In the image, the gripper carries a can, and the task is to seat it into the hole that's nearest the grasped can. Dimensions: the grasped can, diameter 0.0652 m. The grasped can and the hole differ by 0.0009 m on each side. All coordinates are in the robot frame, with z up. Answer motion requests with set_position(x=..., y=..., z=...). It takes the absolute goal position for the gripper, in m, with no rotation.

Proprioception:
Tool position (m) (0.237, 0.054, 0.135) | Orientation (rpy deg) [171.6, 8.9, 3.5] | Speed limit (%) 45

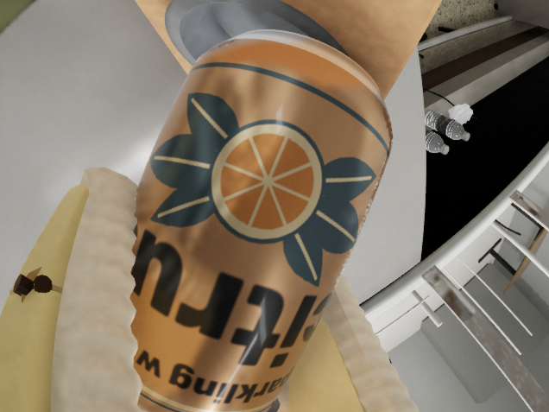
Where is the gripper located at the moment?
(0.237, 0.054, 0.135)
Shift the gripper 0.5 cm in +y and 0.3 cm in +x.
set_position(x=0.240, y=0.059, z=0.135)
